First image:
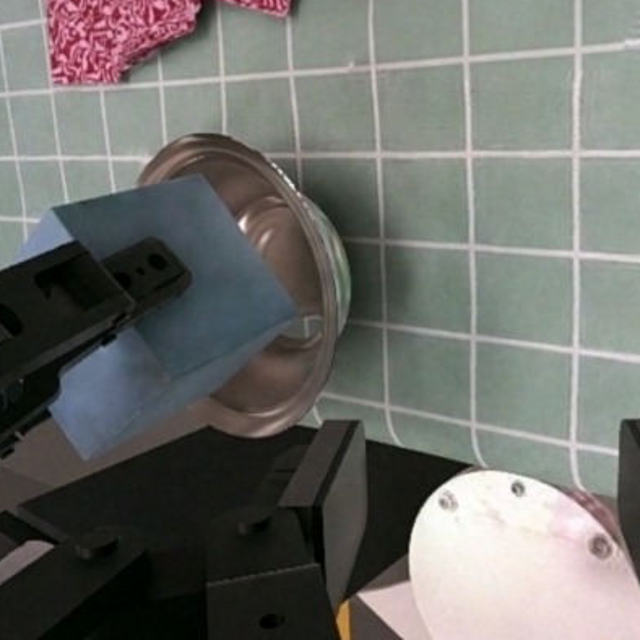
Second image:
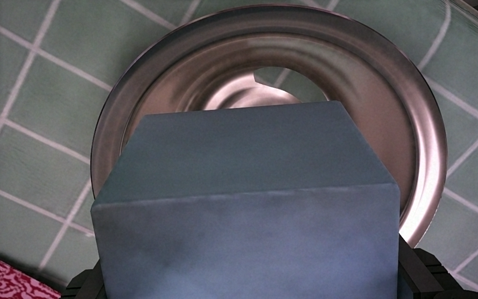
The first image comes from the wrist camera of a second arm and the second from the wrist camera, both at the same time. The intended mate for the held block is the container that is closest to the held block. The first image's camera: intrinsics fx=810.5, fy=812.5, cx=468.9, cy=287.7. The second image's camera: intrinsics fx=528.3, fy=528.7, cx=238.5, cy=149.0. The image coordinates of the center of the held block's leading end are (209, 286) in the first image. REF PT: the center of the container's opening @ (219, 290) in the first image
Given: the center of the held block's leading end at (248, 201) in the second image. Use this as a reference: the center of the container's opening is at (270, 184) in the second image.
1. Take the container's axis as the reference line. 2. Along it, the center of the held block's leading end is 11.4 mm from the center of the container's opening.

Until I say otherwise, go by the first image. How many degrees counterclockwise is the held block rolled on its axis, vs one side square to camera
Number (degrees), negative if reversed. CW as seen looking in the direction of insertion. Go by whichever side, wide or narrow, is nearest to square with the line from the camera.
+17.6
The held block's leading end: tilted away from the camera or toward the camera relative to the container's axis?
away
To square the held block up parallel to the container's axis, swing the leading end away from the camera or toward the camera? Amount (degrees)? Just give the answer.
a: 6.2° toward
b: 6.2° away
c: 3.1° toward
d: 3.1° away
c
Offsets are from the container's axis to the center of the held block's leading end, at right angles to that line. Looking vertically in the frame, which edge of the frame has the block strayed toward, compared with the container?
The top edge
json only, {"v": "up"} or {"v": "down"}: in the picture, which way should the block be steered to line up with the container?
{"v": "down"}
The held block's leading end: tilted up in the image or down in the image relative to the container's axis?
up
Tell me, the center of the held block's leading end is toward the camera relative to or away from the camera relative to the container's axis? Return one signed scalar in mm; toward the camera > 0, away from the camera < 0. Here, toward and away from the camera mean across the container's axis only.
+8.1
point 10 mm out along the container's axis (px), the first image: (201, 294)
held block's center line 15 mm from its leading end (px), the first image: (182, 296)
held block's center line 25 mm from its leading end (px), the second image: (250, 236)
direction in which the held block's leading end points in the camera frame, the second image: [-0.01, -0.35, 0.94]
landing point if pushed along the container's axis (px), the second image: (247, 184)
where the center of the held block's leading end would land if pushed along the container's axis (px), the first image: (230, 281)
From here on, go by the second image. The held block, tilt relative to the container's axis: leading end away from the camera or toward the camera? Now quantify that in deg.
7.0° away
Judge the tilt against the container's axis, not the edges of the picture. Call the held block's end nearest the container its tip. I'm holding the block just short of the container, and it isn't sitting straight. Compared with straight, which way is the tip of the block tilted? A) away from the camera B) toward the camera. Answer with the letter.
A
